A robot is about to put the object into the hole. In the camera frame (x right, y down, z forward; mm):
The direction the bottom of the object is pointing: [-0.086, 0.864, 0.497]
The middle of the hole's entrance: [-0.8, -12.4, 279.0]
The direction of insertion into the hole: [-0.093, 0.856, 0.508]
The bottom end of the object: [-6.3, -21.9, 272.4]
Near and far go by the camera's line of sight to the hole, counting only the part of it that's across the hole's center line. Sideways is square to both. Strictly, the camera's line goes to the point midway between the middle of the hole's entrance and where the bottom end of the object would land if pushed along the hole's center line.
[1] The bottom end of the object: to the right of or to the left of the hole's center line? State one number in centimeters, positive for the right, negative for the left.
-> -0.65
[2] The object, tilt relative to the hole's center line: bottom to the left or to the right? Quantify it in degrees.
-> 0°
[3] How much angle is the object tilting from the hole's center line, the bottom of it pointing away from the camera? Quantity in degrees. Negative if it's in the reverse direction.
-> -1
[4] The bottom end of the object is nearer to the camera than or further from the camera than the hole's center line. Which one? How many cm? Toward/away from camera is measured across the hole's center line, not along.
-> nearer, 0.10 cm
